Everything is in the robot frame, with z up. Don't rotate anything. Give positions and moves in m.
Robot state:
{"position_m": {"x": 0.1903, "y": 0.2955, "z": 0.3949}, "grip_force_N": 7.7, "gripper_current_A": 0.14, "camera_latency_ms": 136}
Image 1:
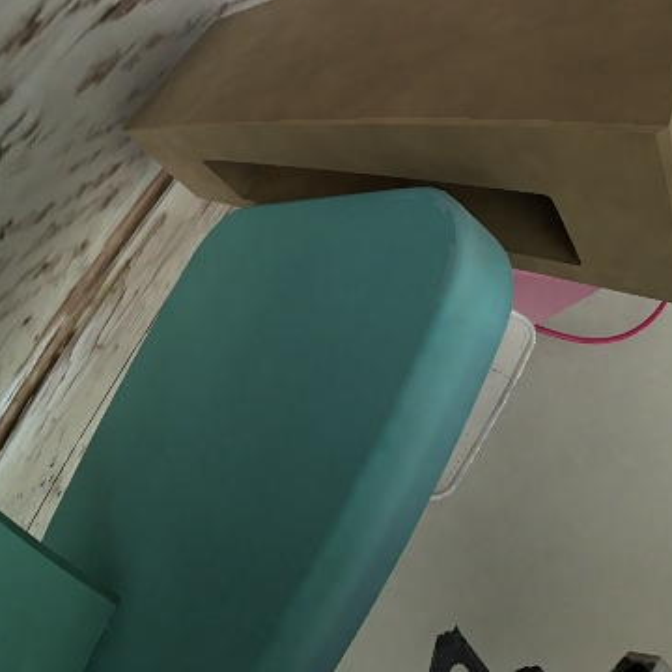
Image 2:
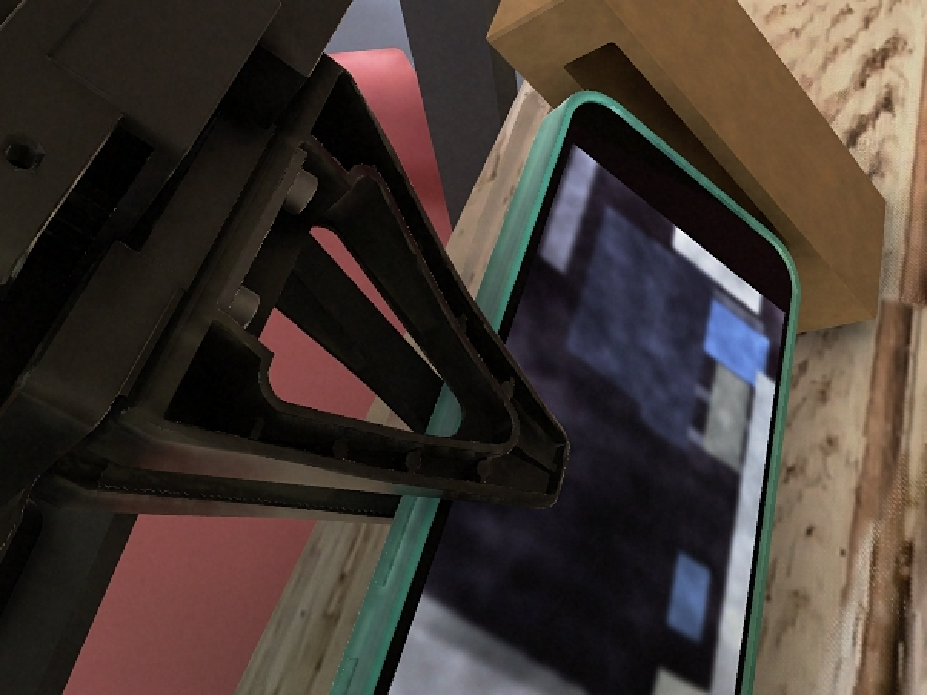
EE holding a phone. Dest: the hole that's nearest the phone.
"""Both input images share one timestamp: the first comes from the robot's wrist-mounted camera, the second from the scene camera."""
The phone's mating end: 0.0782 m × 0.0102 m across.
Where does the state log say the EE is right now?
{"x": 0.1903, "y": 0.2955, "z": 0.3949}
